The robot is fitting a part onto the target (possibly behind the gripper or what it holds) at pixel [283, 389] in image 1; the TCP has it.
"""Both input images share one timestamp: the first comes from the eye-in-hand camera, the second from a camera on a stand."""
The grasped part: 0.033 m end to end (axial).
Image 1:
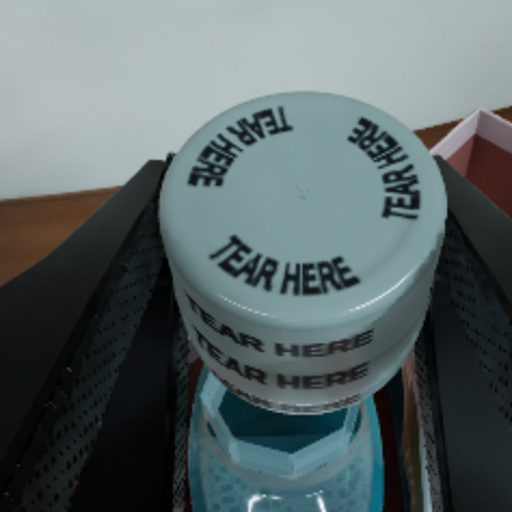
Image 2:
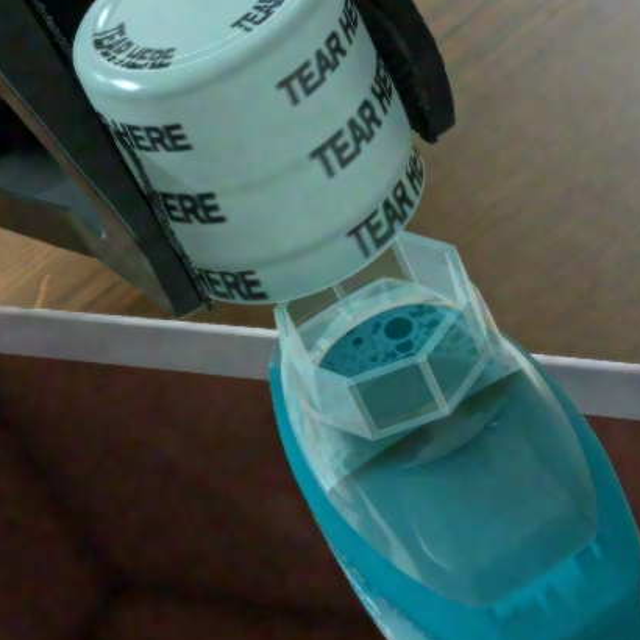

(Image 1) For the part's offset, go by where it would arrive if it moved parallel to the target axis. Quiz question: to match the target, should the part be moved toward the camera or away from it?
Toward it
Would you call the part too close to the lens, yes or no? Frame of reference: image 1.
No
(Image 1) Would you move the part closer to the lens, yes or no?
Yes
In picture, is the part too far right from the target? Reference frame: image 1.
Yes
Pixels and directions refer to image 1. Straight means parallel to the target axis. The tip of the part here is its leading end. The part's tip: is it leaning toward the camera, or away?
away
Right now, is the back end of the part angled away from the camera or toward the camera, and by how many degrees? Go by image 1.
Toward the camera, 6 degrees
